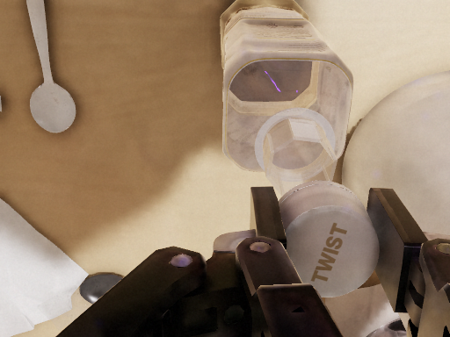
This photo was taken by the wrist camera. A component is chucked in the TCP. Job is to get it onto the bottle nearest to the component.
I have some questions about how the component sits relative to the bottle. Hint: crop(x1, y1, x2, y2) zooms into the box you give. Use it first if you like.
crop(190, 107, 420, 337)
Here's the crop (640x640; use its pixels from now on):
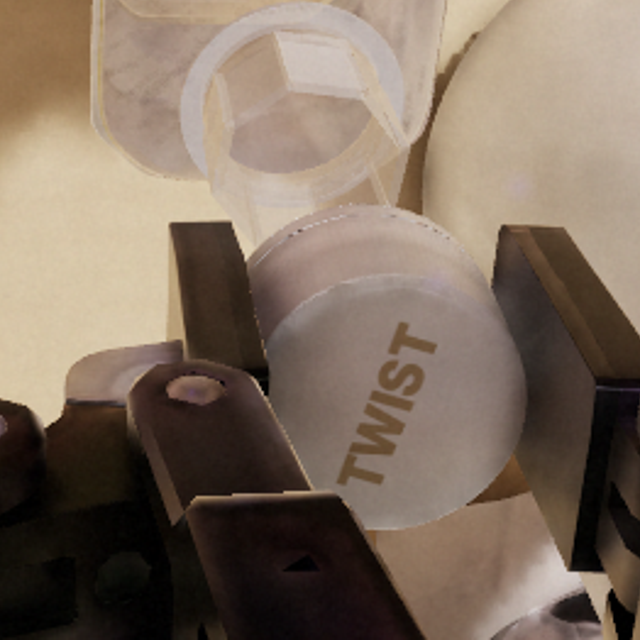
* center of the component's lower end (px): (356, 331)
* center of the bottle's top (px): (310, 171)
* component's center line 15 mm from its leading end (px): (378, 384)
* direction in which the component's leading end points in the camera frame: [0.01, -0.28, 0.96]
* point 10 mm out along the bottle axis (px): (320, 207)
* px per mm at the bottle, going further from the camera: 6.7
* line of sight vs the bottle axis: 28°
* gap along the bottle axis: 26.6 mm
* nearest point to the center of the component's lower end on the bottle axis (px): (340, 273)
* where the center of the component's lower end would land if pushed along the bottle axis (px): (324, 224)
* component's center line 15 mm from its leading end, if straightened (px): (378, 406)

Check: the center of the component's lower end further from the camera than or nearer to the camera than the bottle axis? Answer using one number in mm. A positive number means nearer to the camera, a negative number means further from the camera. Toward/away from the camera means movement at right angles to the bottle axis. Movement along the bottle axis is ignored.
-8.3

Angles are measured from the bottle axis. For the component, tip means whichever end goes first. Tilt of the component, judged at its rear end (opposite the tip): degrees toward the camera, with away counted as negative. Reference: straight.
10°

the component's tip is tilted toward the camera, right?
no
